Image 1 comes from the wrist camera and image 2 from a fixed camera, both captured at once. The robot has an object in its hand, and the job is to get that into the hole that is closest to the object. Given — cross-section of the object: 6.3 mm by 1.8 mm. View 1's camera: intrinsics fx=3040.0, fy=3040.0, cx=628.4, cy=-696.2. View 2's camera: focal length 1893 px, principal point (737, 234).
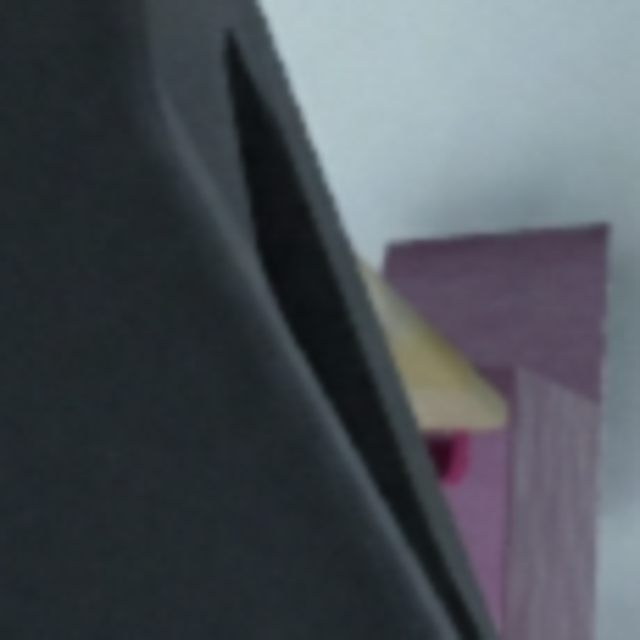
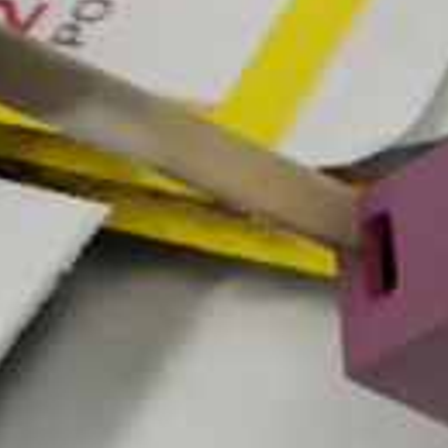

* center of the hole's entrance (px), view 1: (386, 449)
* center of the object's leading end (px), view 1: (450, 412)
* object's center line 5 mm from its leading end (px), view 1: (426, 390)
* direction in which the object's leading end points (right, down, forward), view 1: [0.20, 0.53, 0.82]
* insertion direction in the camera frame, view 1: [0.23, 0.43, 0.87]
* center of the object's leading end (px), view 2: (351, 223)
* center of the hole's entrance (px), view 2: (378, 255)
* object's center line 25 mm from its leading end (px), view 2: (68, 94)
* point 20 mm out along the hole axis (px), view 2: (179, 147)
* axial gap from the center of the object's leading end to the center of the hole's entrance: 0.7 mm
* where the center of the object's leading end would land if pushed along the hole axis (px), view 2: (357, 226)
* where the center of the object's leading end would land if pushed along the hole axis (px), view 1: (454, 414)

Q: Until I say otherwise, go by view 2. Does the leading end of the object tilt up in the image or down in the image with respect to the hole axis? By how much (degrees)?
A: up, 4°

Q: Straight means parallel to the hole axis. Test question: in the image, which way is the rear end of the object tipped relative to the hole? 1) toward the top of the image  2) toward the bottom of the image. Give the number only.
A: 2

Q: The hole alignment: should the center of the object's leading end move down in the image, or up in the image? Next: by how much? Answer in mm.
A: down, 1.2 mm

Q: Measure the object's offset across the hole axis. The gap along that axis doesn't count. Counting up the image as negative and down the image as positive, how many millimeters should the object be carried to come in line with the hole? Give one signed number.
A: +1.2 mm

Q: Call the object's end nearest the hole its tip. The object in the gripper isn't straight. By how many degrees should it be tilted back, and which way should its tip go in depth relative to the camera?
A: 5°, tip away from the camera

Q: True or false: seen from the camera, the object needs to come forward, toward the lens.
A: True

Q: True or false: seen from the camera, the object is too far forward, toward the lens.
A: False
